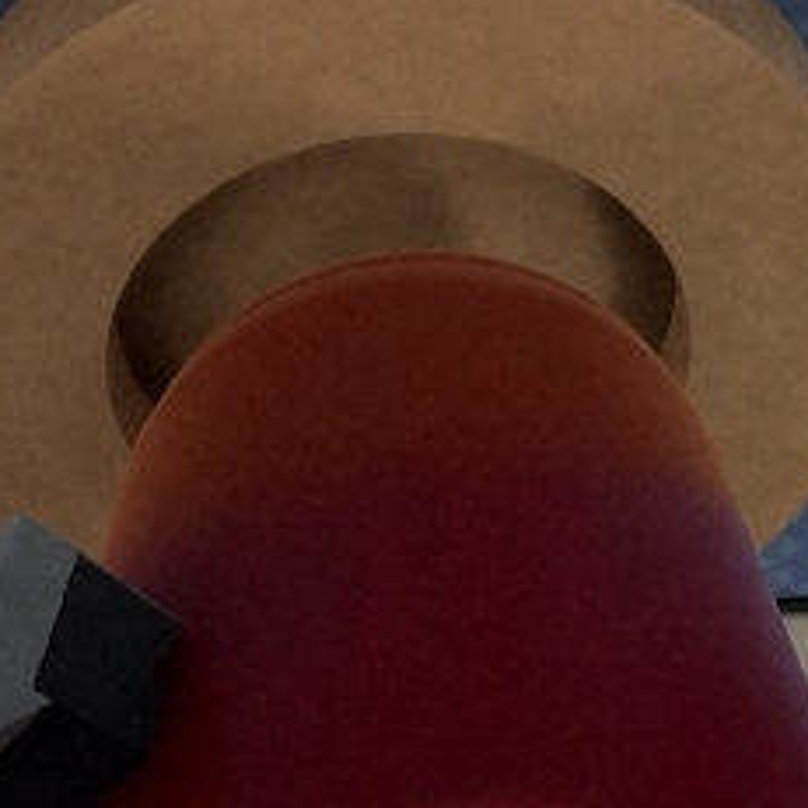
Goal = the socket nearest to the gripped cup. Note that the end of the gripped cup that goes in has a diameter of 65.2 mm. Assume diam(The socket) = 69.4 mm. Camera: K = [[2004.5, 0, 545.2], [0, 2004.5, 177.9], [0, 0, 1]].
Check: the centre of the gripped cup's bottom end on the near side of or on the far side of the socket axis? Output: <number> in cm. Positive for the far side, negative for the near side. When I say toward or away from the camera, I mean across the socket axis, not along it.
0.0

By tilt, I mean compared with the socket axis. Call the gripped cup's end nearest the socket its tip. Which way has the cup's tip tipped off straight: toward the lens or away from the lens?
Away from the lens, by 15°.

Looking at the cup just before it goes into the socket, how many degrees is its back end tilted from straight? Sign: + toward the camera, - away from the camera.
+15°
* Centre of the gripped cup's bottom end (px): (421, 496)
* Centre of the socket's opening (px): (403, 371)
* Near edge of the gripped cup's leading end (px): (405, 244)
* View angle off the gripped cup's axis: 31°

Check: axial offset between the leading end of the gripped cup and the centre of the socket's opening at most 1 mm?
No
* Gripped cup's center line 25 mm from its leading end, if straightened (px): (434, 674)
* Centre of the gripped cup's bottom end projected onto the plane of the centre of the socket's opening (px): (412, 370)
